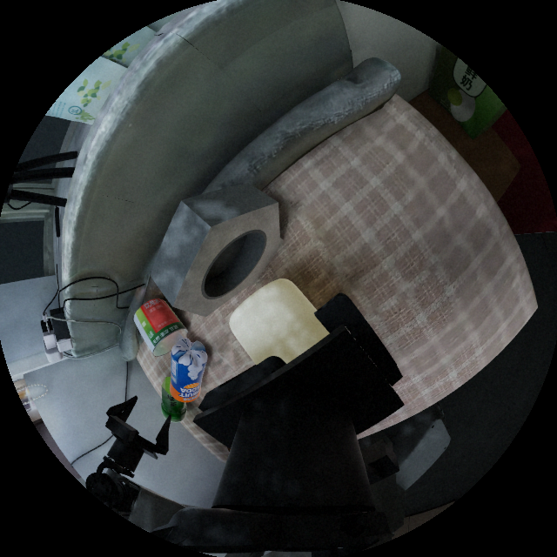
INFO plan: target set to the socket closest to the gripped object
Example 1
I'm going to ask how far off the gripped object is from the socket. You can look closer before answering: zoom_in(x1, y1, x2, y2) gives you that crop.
zoom_in(170, 190, 340, 360)
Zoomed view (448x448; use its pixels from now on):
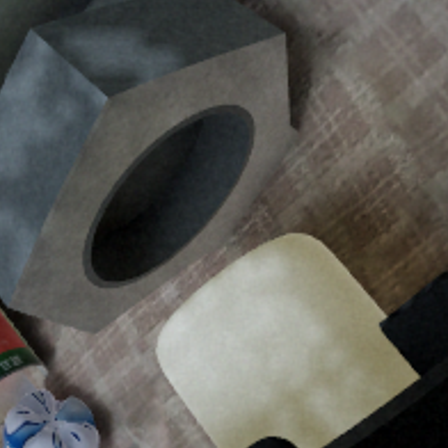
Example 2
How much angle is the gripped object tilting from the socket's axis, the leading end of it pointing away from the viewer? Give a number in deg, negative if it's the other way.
1
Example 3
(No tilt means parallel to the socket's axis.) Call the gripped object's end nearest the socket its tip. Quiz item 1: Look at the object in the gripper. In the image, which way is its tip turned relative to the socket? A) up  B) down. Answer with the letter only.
A
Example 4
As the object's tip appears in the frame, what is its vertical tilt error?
Tip tilted up
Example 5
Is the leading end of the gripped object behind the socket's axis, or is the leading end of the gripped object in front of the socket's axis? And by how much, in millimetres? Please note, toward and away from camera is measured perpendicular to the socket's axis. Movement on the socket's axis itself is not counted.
behind, 6 mm
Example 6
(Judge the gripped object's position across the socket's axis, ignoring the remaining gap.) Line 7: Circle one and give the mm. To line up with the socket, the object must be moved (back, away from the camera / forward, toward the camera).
Forward, toward the camera, 6 mm
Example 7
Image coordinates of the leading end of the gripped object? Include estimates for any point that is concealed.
(231, 291)
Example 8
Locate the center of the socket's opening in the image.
(175, 202)
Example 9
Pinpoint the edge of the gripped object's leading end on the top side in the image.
(302, 235)
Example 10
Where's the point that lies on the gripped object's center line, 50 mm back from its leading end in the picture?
(318, 402)
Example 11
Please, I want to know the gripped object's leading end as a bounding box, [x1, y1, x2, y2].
[155, 230, 302, 346]
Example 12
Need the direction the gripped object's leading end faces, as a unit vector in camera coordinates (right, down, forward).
[-0.62, -0.75, 0.25]
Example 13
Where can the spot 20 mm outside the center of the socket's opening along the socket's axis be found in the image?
(213, 236)
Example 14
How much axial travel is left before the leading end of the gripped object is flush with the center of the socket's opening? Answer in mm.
37 mm
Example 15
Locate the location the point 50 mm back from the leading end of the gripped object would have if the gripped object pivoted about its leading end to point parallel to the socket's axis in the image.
(336, 385)
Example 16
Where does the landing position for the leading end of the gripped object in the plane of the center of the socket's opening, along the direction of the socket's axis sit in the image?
(161, 226)
